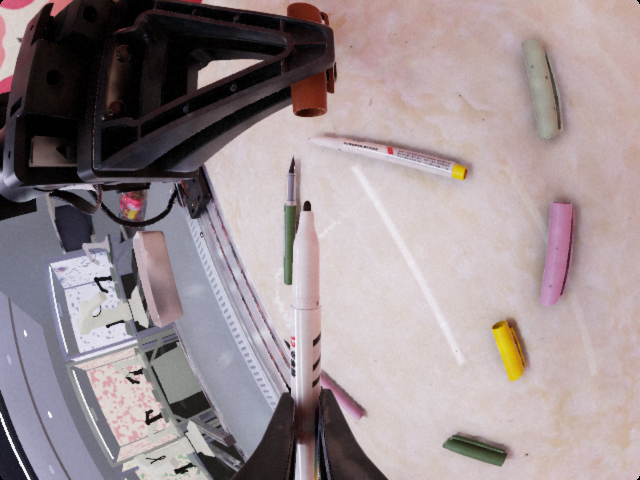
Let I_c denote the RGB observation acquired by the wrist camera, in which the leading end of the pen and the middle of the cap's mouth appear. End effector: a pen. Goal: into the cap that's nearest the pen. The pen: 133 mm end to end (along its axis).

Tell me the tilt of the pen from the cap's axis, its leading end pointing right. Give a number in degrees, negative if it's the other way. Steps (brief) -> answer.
Leading end at (307, 200)
50 mm back along its center line: (305, 354)
If it were straight, that would be at (317, 344)
The difference has a component of 12.2 px left
At about 2.92 px/mm, that's 12.2 / 2.92 = 4.2 mm
Its back end leans asin(4.2 / 50) = 5° that way, so its leading end points right
So: 5
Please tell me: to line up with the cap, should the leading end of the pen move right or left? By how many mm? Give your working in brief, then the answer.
Leading end at (307, 200), cap at (310, 112)
Gap along the axis ≈ 27.6 mm
Pushed straight in, it lands at (301, 113)
Its miss has a component of 8.7 px left
Scale that way ≈ 3.22 px/mm
Offset = 8.7 / 3.22 = 2.7 mm
So: right, 2.7 mm
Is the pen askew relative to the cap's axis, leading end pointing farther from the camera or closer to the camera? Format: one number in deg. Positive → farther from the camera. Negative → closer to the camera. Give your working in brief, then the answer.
If it were straight, the pen would be seen about 92° from end-on
It's seen about 83° from end-on
Its back end leans 92 - 83 = 9° closer to the camera, so its leading end points farther from the camera
So: 9
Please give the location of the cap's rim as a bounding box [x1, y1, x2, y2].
[295, 108, 325, 116]
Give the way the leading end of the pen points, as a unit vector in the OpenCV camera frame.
[0.02, -1.00, -0.03]
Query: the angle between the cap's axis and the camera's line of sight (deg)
73°
